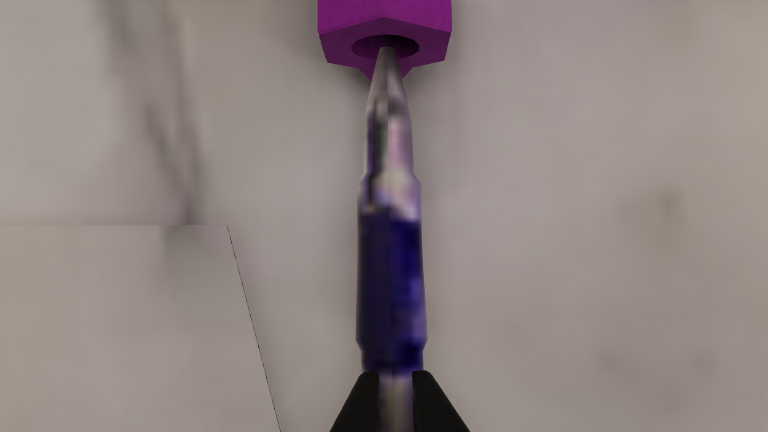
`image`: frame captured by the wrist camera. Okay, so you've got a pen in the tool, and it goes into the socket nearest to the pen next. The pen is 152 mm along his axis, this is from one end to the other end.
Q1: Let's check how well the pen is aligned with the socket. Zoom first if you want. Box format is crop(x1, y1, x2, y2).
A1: crop(250, 0, 520, 270)
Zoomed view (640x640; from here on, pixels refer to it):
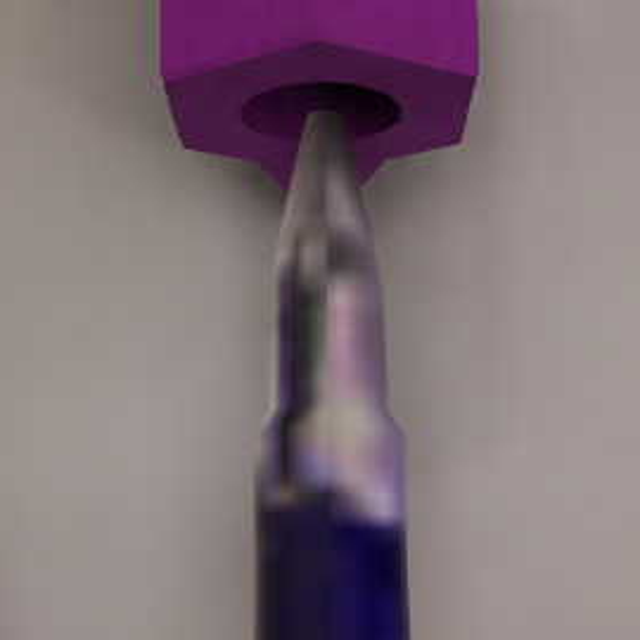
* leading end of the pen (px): (324, 115)
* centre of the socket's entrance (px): (320, 115)
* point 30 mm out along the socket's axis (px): (325, 478)
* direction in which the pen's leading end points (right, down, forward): [-0.02, -1.00, 0.08]
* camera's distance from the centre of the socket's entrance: 11.8 cm
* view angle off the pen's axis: 69°
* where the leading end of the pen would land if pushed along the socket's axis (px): (324, 106)
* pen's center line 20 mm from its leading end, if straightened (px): (327, 359)

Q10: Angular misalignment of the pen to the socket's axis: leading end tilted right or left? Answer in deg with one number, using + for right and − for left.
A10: -1

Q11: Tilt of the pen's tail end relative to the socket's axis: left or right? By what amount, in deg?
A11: right, 1°

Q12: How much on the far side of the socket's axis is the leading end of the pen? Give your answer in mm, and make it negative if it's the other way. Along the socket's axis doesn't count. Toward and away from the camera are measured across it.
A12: -1.7

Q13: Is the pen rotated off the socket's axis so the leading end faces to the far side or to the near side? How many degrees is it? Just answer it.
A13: near side, 1°
